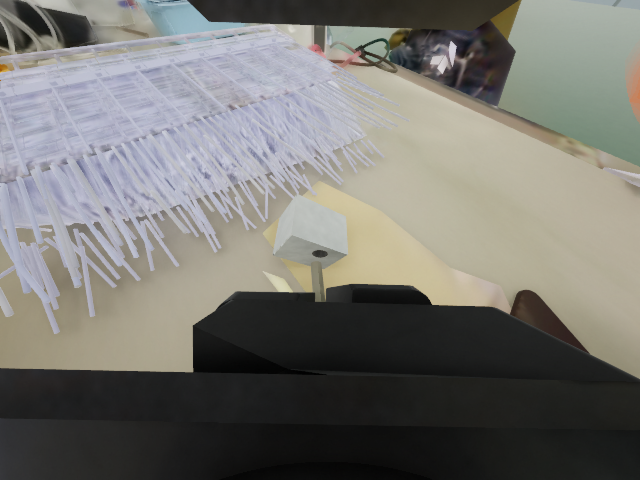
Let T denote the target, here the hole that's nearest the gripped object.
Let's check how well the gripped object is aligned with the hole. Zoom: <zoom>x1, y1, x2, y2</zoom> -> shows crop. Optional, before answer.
<zoom>270, 220, 370, 320</zoom>
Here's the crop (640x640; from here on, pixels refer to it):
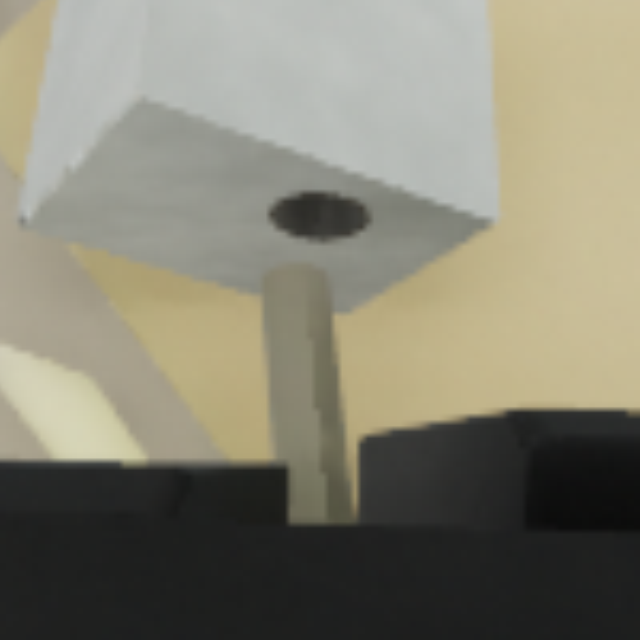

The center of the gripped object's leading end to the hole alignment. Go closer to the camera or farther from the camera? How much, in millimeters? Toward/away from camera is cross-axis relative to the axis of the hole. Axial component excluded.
2.9 mm farther

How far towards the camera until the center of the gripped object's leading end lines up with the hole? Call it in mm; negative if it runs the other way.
-2.9

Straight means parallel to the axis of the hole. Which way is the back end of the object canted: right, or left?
It's canted right.

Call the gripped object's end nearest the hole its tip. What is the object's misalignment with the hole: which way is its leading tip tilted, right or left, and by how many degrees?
Left, 7 degrees

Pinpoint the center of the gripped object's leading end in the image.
[294, 277]

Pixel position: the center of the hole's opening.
[319, 217]

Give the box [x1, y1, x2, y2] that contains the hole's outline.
[275, 195, 362, 237]

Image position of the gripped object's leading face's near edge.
[294, 262]

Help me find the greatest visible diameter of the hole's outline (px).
87

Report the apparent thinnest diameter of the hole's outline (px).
42

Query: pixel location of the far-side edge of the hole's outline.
[318, 237]

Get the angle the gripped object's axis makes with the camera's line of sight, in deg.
65

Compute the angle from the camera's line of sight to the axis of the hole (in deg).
61

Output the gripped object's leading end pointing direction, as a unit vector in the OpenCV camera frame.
[-0.09, -0.84, 0.54]

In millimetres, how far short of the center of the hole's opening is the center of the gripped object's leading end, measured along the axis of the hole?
9.6 mm

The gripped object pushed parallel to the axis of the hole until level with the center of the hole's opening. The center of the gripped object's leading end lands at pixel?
[297, 204]

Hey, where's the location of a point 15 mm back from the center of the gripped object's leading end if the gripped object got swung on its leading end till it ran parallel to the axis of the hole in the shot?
[288, 403]

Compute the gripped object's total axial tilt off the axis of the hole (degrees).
7
